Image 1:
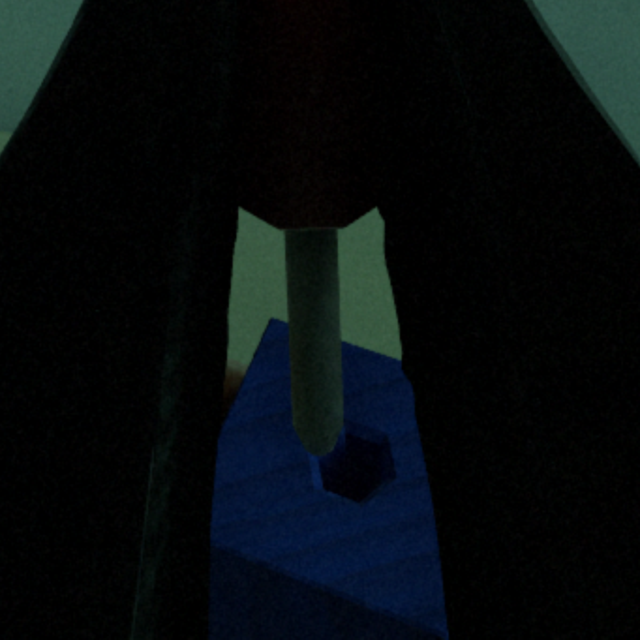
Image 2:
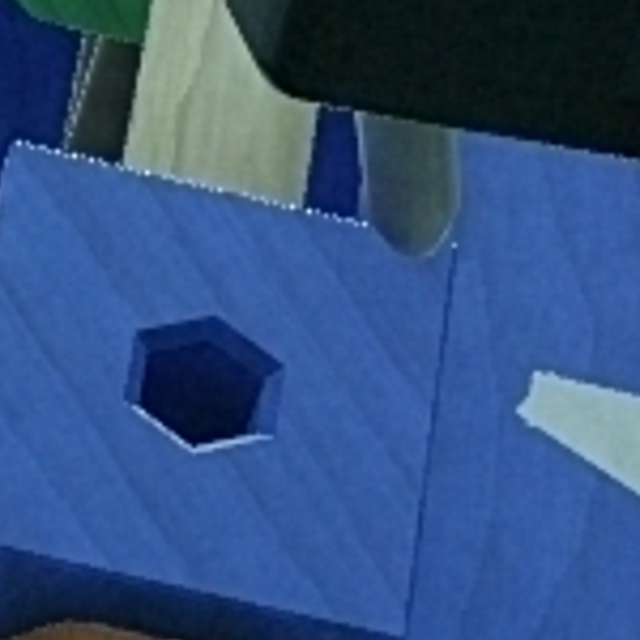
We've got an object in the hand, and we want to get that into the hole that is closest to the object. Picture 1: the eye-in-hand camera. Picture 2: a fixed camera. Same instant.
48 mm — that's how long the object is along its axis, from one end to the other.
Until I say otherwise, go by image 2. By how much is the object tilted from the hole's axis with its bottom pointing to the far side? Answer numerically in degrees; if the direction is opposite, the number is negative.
+8
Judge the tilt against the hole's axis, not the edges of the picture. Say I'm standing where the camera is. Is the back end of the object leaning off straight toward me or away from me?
Toward
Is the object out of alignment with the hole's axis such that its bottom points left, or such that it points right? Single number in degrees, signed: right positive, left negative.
+15
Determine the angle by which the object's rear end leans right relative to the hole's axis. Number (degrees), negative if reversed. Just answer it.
-15
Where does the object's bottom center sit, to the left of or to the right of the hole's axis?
right
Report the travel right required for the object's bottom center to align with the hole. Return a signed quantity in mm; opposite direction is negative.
-6.9
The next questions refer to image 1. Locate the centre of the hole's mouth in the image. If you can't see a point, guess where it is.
[352, 461]
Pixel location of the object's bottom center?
[319, 448]
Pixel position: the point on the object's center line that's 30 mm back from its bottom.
[306, 114]
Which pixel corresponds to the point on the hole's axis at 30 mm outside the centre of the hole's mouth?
[340, 239]
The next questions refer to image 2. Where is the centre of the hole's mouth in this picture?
[204, 382]
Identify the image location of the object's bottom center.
[416, 241]
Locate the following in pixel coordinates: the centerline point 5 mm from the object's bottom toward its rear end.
[410, 175]
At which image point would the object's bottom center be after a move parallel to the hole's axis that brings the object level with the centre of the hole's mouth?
[351, 415]
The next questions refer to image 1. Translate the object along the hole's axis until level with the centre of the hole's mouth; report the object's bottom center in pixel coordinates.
[325, 536]
